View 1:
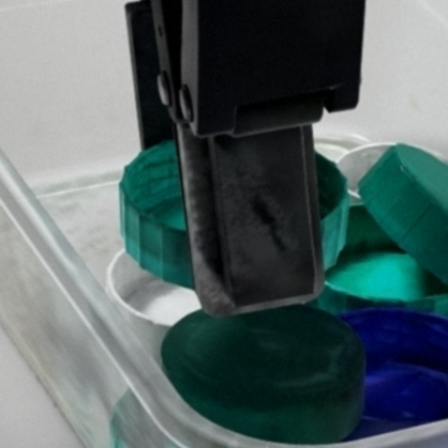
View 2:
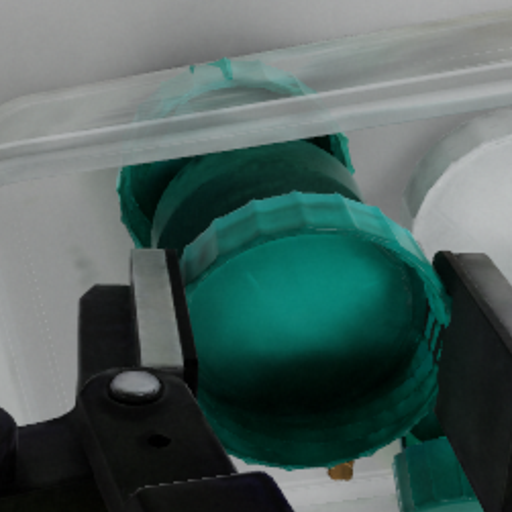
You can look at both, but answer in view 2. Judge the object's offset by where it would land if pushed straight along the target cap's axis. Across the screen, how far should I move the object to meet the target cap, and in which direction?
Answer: 2.7 mm to the left
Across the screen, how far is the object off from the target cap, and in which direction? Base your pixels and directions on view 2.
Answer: 2.7 mm to the right
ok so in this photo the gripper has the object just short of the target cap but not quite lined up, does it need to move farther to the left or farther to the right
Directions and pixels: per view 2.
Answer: farther to the left
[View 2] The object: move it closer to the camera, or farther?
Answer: Farther
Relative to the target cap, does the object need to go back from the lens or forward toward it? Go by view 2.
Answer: Back from the lens, 5.7 mm.
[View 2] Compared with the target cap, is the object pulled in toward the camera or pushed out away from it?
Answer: Pulled in
